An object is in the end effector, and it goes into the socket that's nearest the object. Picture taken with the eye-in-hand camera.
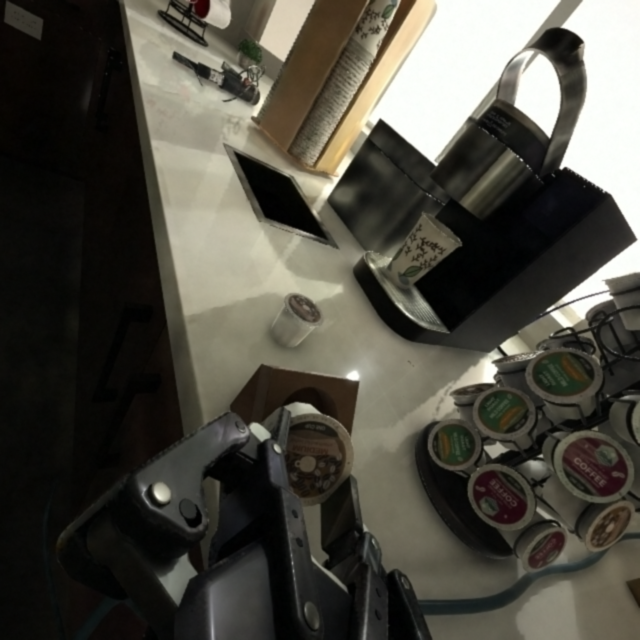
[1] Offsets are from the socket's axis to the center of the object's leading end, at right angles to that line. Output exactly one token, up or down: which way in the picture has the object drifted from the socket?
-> down
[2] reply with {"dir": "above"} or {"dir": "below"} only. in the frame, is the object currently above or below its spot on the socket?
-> {"dir": "below"}
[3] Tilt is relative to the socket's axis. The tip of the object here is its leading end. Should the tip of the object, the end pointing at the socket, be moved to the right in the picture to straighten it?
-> No
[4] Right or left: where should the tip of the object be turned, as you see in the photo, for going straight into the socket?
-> left
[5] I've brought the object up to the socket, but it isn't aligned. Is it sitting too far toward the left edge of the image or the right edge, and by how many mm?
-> The left edge, 10 mm
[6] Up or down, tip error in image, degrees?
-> Up 6°
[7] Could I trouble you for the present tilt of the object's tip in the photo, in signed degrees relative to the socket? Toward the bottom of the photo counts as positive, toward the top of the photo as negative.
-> -6°
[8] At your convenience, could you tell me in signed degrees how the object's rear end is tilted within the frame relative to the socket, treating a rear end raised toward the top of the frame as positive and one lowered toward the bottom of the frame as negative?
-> -6°
